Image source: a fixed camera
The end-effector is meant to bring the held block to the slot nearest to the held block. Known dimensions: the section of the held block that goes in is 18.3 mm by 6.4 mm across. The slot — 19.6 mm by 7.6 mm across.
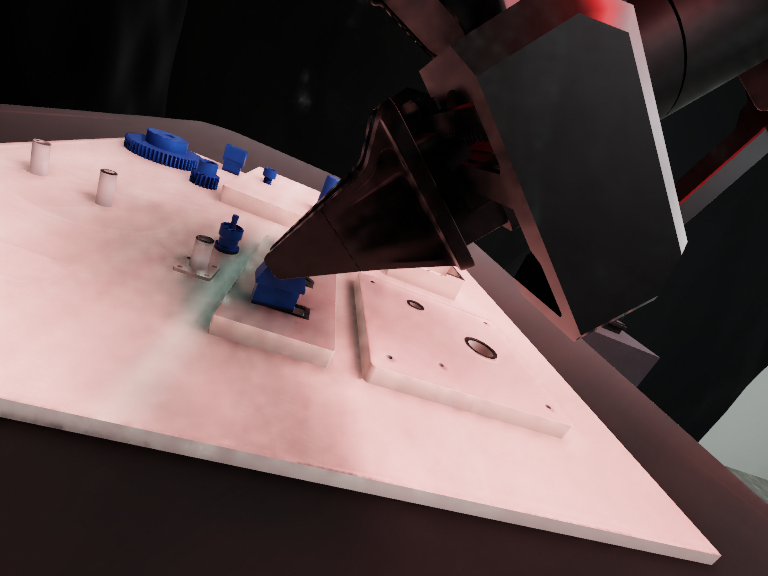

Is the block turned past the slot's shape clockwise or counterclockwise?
counterclockwise
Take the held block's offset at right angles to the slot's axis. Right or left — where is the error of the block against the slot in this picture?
Left
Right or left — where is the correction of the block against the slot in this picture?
Right
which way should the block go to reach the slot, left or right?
right
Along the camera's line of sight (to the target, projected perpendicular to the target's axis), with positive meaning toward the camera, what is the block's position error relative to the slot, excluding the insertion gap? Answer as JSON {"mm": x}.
{"mm": 4.3}
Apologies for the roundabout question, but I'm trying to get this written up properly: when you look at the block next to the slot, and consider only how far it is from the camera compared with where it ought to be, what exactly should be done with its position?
Move it farther from the camera
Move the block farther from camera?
Yes
